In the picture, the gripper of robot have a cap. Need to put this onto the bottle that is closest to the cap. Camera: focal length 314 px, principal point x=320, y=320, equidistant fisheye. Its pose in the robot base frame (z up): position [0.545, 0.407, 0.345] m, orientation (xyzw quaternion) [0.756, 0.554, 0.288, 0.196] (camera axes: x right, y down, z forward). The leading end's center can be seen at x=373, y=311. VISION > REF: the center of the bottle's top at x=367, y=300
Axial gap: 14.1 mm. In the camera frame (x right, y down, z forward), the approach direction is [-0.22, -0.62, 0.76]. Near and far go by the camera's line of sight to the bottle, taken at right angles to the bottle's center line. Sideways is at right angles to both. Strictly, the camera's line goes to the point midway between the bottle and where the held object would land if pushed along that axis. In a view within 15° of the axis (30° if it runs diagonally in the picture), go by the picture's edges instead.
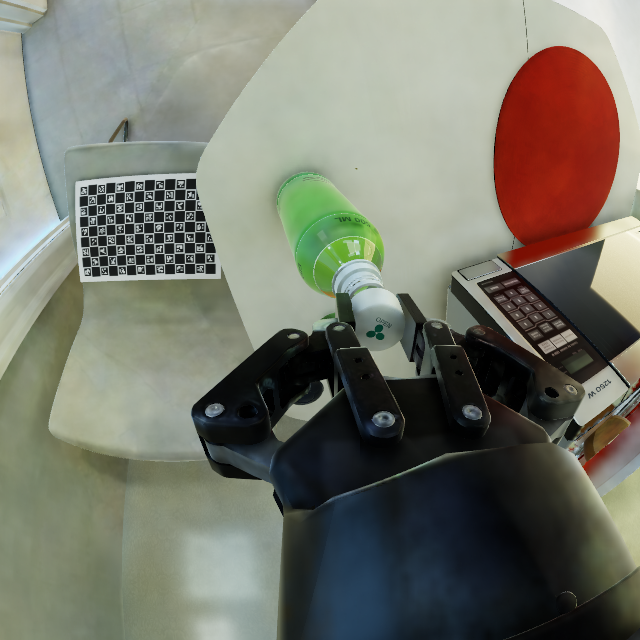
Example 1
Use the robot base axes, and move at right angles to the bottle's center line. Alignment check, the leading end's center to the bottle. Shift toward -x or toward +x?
+x

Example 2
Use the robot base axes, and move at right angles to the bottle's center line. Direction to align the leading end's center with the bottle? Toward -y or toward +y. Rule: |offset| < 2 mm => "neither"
neither

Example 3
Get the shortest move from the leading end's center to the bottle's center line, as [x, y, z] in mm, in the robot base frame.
[3.4, 1.0, 0.0]

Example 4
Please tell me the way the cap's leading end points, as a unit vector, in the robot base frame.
[0.14, 0.19, -0.97]

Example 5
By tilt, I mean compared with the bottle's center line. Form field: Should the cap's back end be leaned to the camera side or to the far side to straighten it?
The back end should be leaned 11° to the far side.

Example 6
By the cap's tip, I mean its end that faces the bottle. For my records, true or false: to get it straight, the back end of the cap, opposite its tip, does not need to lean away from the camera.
False

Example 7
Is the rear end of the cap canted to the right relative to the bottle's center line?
No

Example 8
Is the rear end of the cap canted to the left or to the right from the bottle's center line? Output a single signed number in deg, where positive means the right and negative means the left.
-8

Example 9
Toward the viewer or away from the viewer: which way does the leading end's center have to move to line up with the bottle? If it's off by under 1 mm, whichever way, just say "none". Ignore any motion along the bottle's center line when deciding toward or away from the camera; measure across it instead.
Away

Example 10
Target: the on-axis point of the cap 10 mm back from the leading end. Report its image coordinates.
x=375, y=321

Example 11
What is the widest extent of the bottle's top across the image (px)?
42 px

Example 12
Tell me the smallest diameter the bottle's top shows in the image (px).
32 px

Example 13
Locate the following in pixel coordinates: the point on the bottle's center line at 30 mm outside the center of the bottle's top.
x=386, y=333

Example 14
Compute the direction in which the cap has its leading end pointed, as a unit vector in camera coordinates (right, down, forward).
[0.00, -0.55, 0.83]

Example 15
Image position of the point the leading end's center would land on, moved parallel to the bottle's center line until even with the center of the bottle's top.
x=364, y=296

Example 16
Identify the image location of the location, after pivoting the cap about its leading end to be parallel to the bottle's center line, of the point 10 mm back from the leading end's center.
x=379, y=322

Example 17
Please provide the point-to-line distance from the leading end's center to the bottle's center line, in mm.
3.5 mm
